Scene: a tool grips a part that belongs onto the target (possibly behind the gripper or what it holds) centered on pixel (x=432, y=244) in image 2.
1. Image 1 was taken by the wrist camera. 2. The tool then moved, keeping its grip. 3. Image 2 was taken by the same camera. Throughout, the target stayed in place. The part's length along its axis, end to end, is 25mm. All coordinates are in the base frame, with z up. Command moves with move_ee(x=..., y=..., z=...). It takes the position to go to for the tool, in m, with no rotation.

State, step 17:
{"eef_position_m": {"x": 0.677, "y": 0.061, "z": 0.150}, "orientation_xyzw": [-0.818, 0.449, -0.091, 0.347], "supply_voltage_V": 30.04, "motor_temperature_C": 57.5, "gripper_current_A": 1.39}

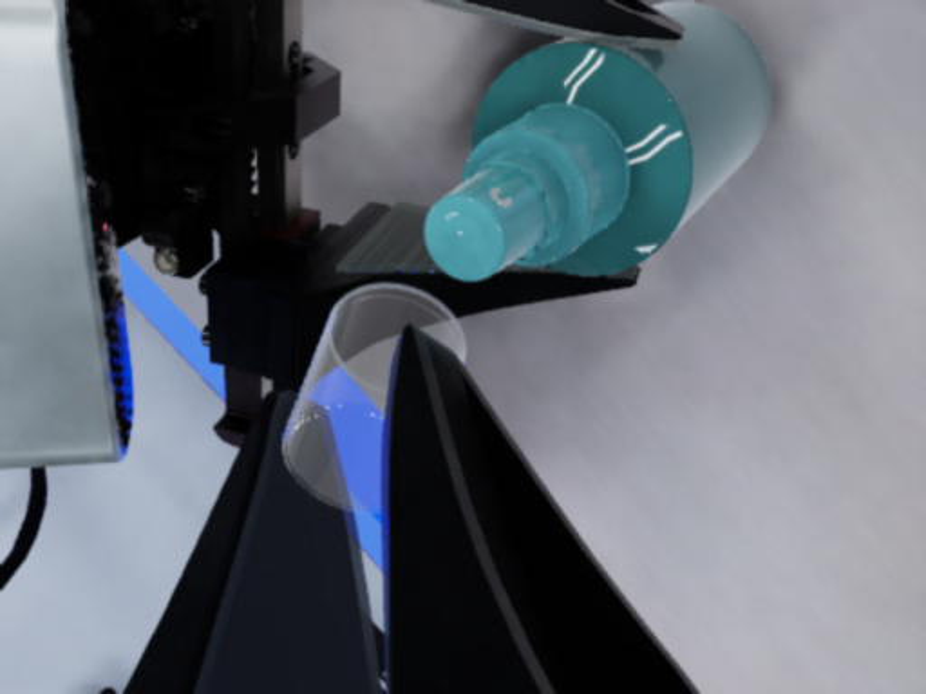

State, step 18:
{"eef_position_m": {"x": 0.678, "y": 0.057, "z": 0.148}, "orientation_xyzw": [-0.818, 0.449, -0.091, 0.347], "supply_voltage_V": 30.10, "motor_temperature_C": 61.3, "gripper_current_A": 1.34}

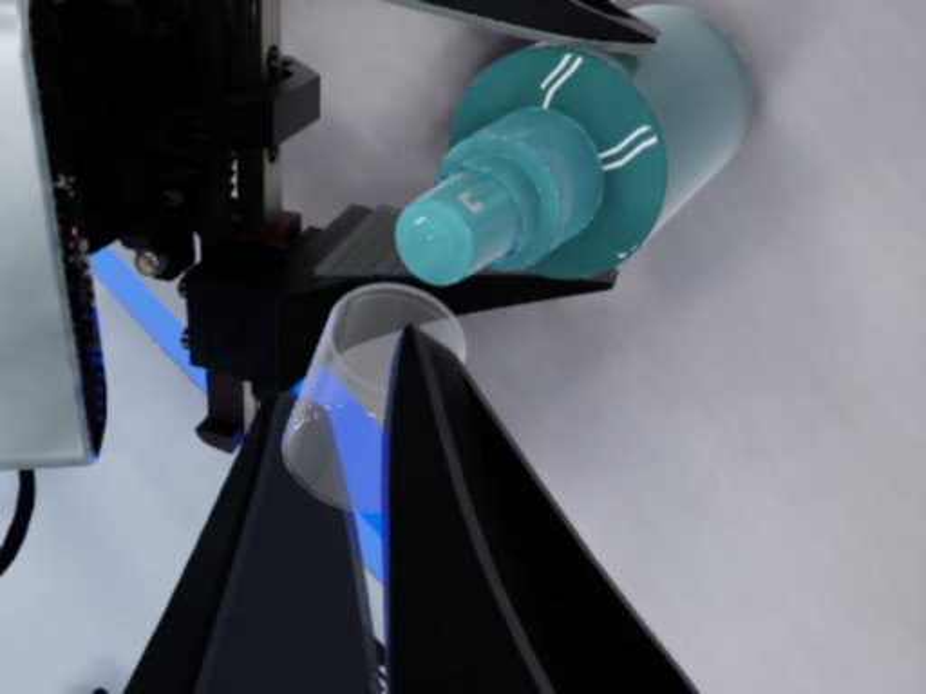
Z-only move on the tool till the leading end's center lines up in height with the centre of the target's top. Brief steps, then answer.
Now at {"x": 0.678, "y": 0.057, "z": 0.148}
Move by {"x": 0.000, "y": 0.000, "z": -0.019}
x: 0.678 + 0.000 = 0.678
y: 0.057 + 0.000 = 0.057
z: 0.148 - 0.019 = 0.129
Answer: move_ee(x=0.678, y=0.057, z=0.129)
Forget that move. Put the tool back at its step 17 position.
move_ee(x=0.677, y=0.061, z=0.150)
